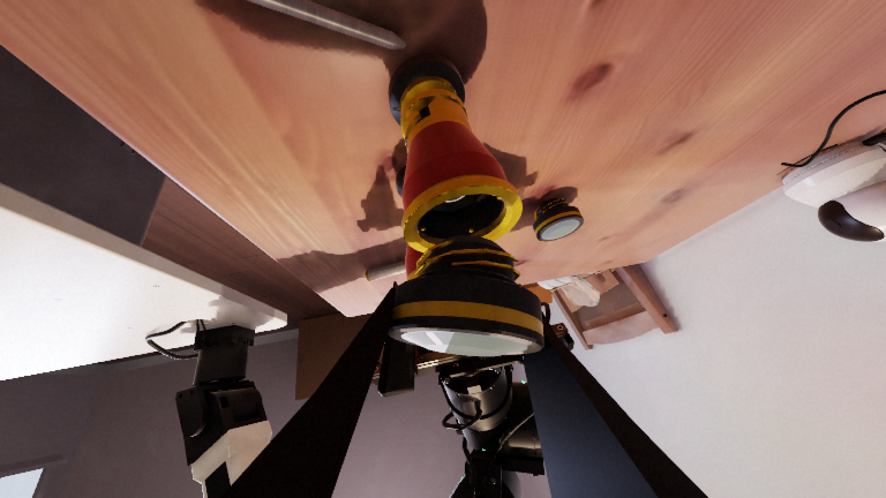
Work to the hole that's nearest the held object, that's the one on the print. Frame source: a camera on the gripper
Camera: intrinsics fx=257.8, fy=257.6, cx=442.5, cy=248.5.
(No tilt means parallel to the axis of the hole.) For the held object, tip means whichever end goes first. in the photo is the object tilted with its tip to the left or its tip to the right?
right

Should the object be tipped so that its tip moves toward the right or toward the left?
Its tip should move toward the left.
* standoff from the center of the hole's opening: 15.4 mm
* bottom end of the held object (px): (468, 252)

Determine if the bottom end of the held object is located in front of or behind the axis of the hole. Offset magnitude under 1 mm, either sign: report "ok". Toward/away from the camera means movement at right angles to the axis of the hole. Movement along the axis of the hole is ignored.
in front

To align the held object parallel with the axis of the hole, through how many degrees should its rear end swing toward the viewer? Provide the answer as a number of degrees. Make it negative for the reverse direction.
-4
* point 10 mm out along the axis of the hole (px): (468, 246)
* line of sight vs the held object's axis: 63°
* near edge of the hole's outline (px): (455, 198)
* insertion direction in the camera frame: [-0.20, -0.88, 0.44]
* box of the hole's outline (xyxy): [415, 195, 511, 250]
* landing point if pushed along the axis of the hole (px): (459, 220)
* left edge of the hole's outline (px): (416, 240)
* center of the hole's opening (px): (463, 226)
